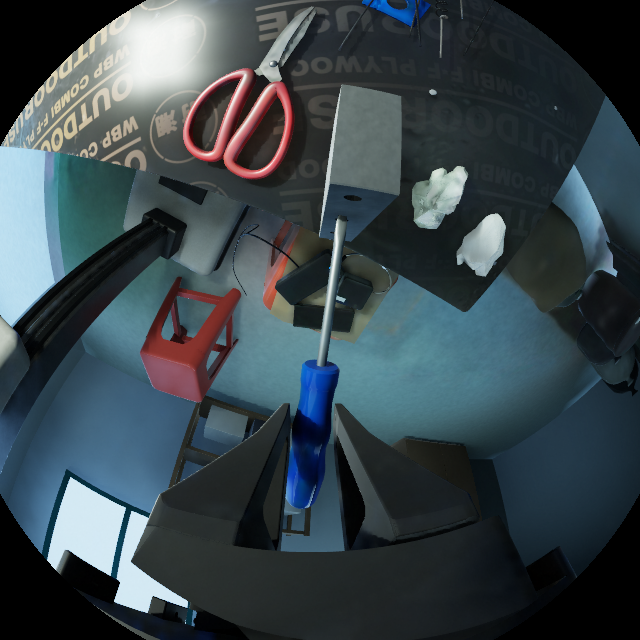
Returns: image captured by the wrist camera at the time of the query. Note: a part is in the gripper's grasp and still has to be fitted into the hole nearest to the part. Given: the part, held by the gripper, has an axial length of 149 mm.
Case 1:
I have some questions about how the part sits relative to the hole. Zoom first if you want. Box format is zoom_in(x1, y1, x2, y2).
zoom_in(280, 190, 380, 290)
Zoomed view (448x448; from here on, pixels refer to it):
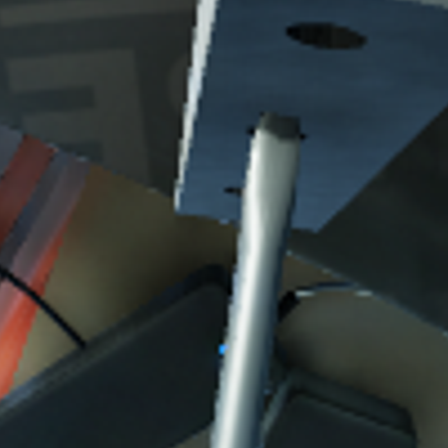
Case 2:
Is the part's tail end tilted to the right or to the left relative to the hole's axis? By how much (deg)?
1° left
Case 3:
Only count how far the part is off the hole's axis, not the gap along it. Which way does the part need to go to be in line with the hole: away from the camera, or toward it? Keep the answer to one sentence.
It needs to go away from the camera.
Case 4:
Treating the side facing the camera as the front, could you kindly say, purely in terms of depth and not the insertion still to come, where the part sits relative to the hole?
In front of it
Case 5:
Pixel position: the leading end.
(280, 115)
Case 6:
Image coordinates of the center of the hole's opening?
(276, 134)
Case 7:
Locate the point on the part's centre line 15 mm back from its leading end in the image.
(259, 274)
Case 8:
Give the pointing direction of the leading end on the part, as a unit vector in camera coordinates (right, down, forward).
[0.14, -0.98, -0.15]
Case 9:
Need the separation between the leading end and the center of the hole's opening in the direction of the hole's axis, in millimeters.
0.7
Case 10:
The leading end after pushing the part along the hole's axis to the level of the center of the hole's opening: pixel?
(281, 108)
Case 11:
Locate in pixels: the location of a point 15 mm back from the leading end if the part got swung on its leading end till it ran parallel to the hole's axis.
(263, 274)
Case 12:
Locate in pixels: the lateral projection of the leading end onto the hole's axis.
(275, 141)
